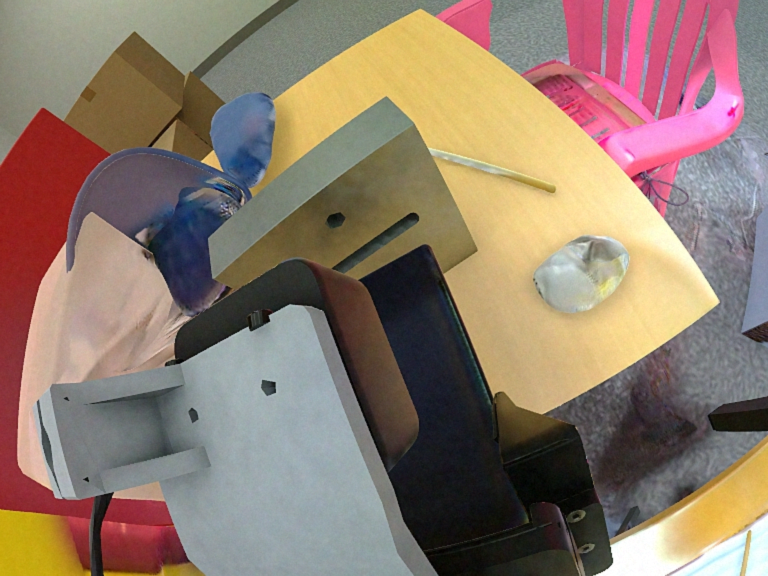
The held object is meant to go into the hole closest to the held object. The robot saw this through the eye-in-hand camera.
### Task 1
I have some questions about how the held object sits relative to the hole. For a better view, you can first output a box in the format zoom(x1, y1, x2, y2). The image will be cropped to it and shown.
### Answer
zoom(230, 126, 680, 576)
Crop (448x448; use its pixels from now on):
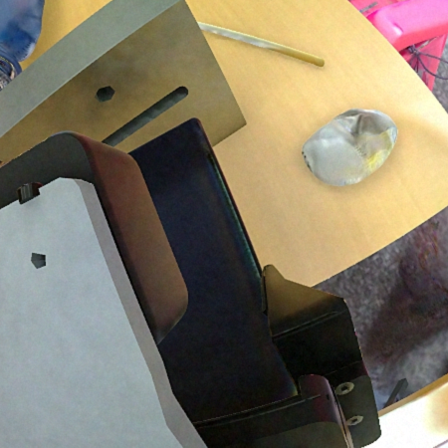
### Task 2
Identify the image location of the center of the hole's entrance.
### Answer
(136, 123)
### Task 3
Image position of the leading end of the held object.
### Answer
(145, 146)
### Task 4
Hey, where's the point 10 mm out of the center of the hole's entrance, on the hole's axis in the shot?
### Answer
(142, 134)
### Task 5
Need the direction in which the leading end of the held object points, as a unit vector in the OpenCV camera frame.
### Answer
[-0.21, -0.74, 0.64]
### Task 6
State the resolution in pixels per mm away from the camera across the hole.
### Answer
1.0
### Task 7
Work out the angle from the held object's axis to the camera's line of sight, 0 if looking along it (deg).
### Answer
48
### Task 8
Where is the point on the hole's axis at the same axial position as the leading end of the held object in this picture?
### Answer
(147, 143)
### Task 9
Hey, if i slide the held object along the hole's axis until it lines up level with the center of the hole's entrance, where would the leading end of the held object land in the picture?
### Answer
(134, 126)
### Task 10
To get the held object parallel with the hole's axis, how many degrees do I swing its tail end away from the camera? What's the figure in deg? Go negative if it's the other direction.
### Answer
+9
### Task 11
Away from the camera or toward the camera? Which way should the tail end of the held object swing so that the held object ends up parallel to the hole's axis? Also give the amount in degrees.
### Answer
9° away
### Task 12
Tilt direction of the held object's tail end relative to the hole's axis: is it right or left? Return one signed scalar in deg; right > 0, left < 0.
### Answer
-9
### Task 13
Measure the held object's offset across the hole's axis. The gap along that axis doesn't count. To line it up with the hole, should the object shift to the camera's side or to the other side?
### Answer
the camera's side
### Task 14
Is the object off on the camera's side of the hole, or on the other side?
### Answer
the other side
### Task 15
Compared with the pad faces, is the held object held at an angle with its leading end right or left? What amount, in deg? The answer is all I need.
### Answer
1° left
